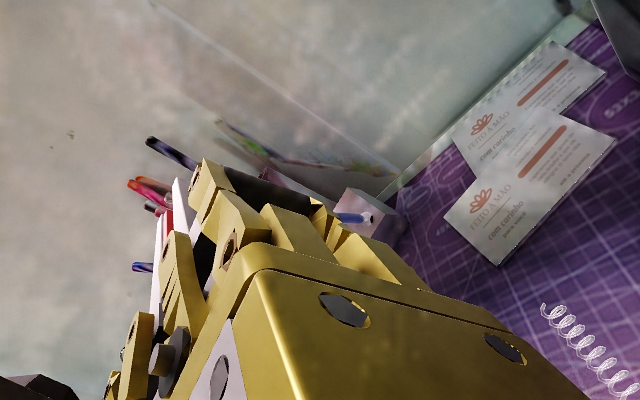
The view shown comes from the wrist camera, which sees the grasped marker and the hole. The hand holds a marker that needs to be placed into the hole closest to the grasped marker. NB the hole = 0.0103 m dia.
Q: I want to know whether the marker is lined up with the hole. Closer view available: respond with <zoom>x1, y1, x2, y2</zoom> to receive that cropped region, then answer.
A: <zoom>320, 170, 420, 270</zoom>
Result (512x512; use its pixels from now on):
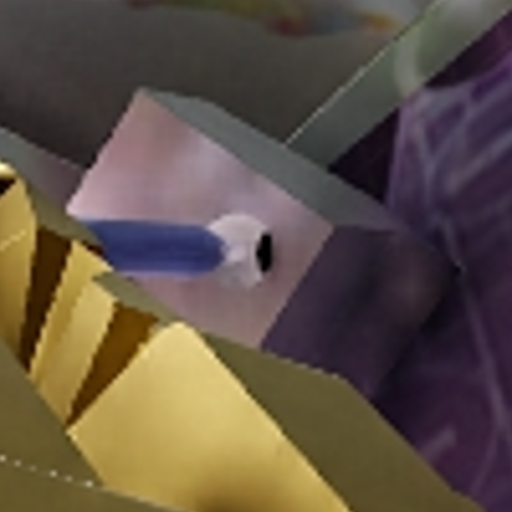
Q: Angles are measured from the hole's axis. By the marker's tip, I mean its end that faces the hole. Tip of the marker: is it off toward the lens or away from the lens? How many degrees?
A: Toward the lens, 5°
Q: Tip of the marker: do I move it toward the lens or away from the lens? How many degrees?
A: Away from the lens, 5°
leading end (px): [242, 252]
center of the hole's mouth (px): [236, 251]
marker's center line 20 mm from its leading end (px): [173, 250]
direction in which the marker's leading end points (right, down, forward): [0.53, 0.06, 0.85]
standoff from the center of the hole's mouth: 2.1 mm
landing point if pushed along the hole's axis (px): [247, 253]
